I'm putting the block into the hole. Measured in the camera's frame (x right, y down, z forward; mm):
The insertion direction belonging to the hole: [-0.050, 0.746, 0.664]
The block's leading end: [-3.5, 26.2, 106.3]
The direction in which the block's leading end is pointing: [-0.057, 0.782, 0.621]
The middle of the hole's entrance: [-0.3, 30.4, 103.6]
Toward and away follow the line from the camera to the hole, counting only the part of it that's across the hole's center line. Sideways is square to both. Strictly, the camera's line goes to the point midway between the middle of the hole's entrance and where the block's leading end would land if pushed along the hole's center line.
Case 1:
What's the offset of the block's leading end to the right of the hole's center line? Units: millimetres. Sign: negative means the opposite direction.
-3.4
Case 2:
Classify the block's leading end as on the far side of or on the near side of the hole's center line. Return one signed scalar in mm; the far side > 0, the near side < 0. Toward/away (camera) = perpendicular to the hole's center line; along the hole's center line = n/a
4.7
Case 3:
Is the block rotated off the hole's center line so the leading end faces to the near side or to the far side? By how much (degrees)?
near side, 3°
